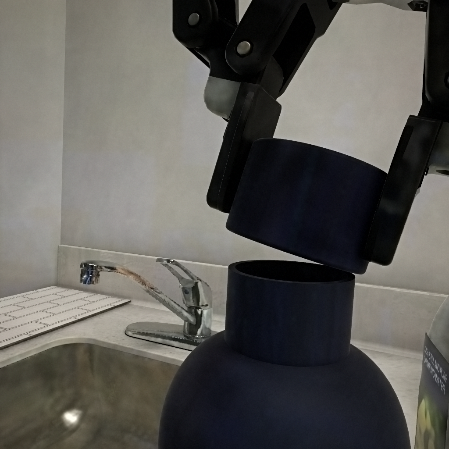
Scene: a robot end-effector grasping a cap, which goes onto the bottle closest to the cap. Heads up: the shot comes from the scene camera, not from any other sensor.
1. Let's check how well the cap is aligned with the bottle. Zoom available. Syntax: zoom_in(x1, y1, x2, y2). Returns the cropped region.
zoom_in(180, 90, 430, 340)
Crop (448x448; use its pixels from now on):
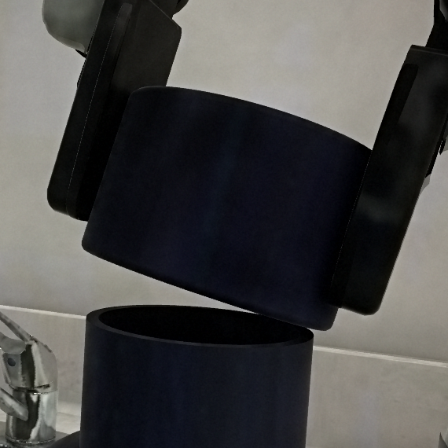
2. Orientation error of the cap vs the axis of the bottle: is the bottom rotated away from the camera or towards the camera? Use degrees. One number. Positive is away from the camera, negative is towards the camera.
-5
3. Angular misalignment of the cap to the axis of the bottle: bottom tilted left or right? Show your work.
Bottom at [200, 288]
20 mm back along its center line: [239, 173]
If it were straight, that would be at [208, 166]
The difference has a component of 31.5 px right
At about 6.23 px/mm, that's 31.5 / 6.23 = 5.1 mm
Its back end leans asin(5.1 / 20) = 15° that way, so its bottom points left
Answer: left
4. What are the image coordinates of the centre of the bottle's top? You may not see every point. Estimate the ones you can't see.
[197, 323]
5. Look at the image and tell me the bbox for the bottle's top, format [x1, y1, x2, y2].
[85, 304, 313, 347]
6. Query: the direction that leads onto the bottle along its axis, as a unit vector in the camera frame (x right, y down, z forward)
[-0.05, 1.00, 0.07]
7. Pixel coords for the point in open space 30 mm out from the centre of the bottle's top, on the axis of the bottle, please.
[209, 138]
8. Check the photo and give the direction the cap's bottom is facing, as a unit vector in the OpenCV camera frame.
[-0.31, 0.95, 0.03]
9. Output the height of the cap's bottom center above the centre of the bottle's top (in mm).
5.5
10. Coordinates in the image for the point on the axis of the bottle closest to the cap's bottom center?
[199, 289]
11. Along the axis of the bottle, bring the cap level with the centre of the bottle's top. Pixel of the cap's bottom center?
[198, 321]
